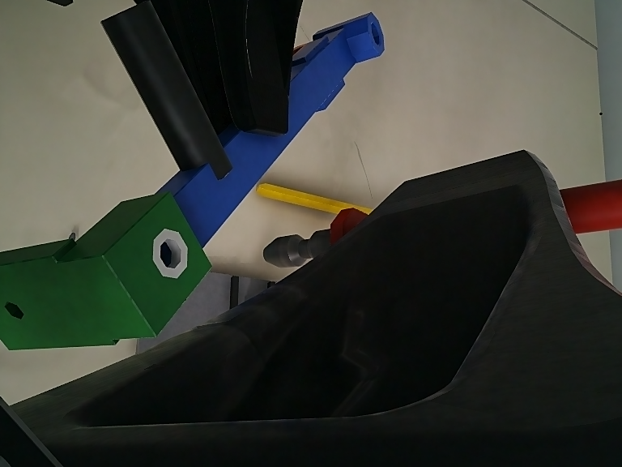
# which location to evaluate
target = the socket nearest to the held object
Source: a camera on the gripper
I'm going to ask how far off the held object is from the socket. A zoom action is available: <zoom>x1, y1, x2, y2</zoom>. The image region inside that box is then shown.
<zoom>60, 97, 430, 467</zoom>
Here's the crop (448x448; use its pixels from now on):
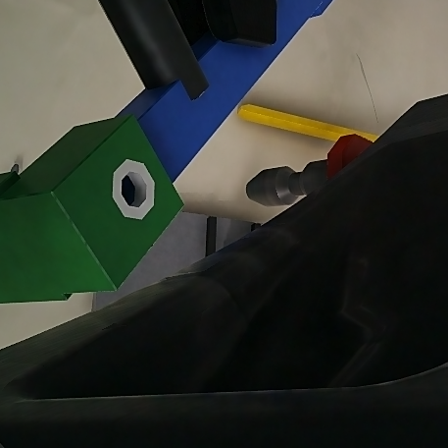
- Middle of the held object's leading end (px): x=251, y=190
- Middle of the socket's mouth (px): x=133, y=189
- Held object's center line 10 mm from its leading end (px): x=301, y=183
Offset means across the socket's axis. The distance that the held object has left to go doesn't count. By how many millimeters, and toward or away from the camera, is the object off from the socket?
7.0 mm toward the camera.
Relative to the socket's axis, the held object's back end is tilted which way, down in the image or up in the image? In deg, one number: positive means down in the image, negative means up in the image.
-1
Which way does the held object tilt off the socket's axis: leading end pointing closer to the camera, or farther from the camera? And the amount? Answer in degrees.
6 degrees farther
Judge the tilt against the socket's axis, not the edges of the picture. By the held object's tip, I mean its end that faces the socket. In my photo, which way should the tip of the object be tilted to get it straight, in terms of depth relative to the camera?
Toward the camera
